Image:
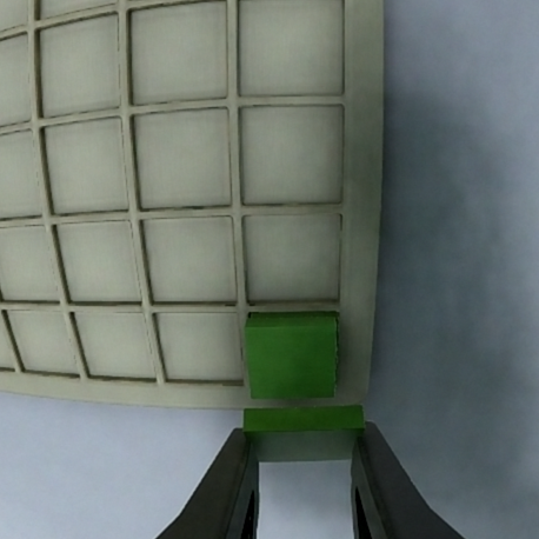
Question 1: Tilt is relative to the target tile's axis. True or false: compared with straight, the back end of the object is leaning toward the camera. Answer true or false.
false
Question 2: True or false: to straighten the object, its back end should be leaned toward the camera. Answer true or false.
true
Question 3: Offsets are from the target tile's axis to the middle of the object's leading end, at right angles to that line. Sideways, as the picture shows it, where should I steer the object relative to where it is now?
Further left
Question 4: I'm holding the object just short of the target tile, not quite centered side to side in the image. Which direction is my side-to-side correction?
Leftward.
